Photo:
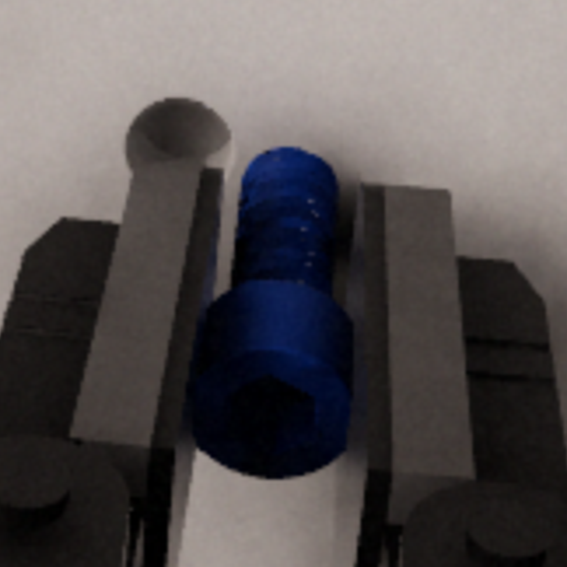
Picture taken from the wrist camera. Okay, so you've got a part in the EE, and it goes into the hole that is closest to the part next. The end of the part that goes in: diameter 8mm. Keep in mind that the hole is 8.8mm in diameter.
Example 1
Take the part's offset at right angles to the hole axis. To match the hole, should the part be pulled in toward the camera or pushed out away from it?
Pulled in
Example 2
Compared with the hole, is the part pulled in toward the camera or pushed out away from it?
Pushed out
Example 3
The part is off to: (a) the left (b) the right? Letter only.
b
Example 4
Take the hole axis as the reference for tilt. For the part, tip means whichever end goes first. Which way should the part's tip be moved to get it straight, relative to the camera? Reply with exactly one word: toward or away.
away
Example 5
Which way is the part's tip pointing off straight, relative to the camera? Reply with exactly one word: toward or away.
toward
